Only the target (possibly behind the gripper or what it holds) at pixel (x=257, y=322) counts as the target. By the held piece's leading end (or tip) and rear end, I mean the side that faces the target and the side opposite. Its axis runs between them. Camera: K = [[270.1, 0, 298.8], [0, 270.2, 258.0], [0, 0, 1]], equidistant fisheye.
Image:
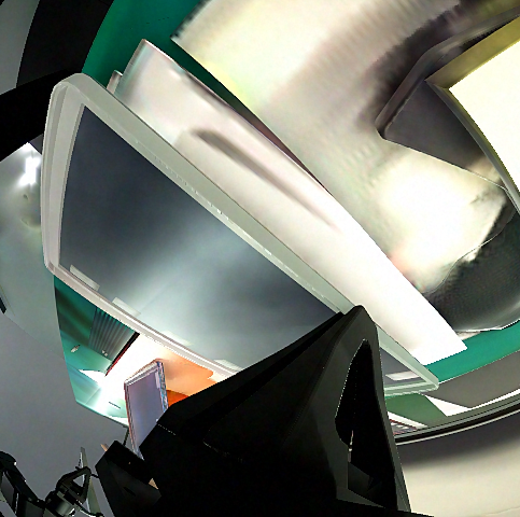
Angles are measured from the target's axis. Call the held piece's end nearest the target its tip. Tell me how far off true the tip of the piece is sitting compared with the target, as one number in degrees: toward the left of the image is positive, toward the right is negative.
-3°

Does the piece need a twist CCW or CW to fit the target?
It needs a 5° twist CCW.

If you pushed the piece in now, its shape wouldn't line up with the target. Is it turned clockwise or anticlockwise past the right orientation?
It's turned clockwise past it.

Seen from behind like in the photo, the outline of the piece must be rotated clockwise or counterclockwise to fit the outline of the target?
counterclockwise

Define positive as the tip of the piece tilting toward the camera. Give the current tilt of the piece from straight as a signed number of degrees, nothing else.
7

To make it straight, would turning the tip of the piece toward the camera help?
No

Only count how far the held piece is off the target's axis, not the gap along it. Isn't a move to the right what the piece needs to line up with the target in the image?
Yes

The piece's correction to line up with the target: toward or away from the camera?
Away

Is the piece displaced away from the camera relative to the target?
No
